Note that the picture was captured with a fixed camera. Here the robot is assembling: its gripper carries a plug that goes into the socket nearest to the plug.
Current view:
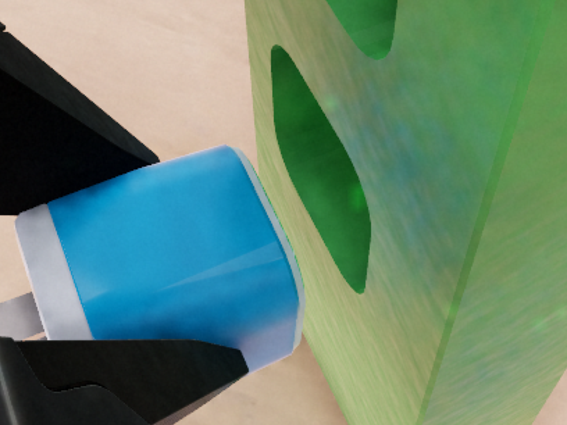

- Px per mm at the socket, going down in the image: 6.3
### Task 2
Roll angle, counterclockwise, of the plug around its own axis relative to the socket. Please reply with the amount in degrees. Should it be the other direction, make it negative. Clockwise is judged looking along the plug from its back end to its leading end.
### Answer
-2
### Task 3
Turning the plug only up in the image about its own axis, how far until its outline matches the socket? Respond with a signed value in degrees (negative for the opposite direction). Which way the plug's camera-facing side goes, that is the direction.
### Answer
2
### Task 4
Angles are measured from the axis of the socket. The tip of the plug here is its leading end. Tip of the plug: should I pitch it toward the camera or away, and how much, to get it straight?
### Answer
Toward, 2°
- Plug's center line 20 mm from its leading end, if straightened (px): (149, 296)
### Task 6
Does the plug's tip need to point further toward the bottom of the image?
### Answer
No
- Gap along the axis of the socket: 11 mm
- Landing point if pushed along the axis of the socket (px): (332, 219)
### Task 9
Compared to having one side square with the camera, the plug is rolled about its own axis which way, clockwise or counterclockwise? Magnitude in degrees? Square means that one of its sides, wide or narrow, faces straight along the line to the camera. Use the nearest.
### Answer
25° counterclockwise
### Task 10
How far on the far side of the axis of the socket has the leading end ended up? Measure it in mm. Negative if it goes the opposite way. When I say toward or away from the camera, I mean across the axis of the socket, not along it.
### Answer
2
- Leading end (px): (271, 245)
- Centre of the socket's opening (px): (317, 172)
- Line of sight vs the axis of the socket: 76°
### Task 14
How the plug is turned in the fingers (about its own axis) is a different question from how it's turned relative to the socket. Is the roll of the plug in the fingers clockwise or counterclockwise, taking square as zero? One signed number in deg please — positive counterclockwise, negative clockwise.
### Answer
2
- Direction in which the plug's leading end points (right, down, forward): [0.89, -0.30, 0.35]
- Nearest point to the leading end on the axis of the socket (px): (255, 196)
